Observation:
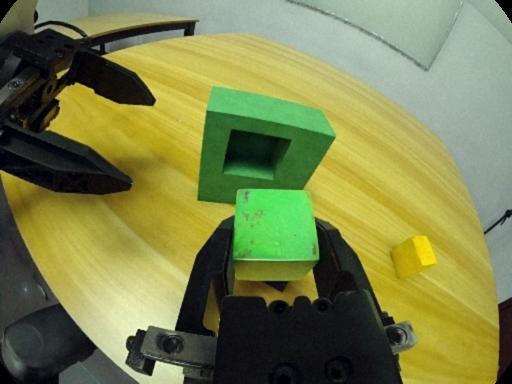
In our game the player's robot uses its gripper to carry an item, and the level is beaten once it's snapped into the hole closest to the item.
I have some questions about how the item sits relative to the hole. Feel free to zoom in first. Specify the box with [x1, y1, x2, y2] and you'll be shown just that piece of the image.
[130, 40, 400, 310]
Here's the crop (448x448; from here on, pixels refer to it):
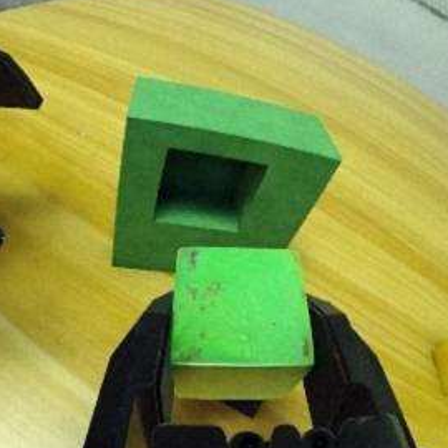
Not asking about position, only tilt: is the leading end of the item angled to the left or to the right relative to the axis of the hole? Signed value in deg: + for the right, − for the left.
+4.6
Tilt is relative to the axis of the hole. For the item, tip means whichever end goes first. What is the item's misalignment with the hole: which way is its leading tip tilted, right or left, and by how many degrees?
Right, 4.6 degrees
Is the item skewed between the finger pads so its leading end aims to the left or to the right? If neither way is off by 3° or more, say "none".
none
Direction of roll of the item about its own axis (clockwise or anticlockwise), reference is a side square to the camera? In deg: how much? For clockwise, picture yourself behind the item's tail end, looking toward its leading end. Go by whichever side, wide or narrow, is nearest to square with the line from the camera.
6.2° clockwise
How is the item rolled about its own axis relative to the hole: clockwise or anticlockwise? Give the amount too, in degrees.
13.1° anticlockwise
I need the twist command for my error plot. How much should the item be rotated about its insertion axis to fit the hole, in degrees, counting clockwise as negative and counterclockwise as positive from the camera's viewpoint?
-13.1°
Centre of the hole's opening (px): (207, 194)
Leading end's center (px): (234, 279)
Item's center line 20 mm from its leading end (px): (235, 330)
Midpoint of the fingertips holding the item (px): (234, 306)
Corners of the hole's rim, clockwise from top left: (167, 147), (269, 165), (238, 232), (151, 221)
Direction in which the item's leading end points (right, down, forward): [0.01, -0.80, 0.60]
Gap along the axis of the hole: 48 mm
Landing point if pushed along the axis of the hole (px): (222, 191)
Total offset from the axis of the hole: 7 mm
